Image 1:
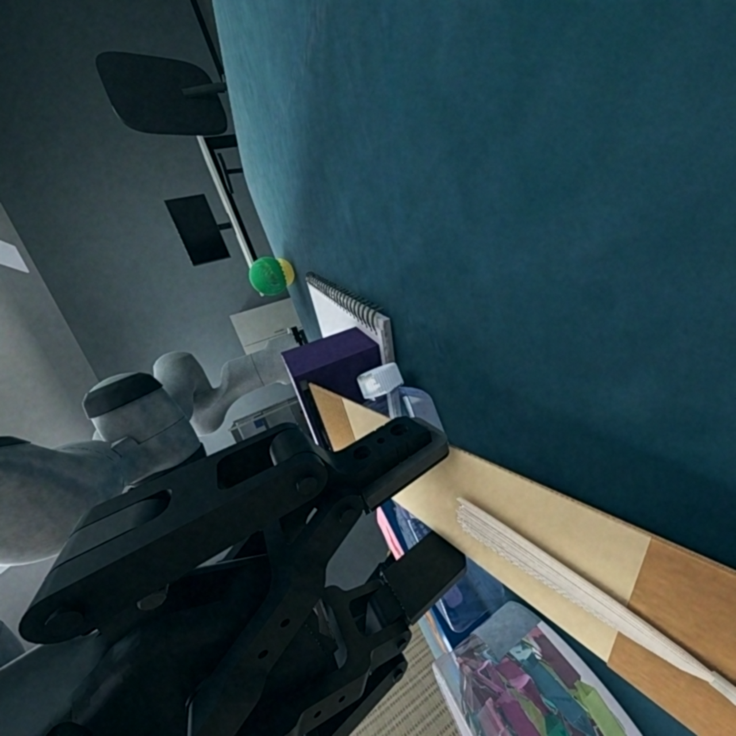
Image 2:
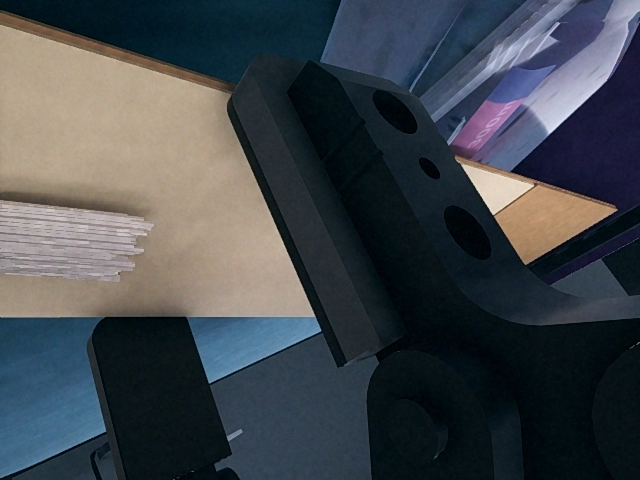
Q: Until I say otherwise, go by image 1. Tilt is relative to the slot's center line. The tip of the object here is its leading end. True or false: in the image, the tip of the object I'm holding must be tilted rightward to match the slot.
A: True
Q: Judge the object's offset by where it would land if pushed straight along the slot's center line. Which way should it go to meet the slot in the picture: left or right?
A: Left
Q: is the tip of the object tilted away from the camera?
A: yes
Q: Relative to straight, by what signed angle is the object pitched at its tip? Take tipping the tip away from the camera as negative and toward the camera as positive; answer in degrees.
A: -8°
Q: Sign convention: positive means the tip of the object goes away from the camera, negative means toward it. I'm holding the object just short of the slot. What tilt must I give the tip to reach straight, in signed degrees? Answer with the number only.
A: -8
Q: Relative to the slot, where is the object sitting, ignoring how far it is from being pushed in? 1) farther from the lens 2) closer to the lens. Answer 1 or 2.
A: 2
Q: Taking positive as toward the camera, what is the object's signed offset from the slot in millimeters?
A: +8.9 mm
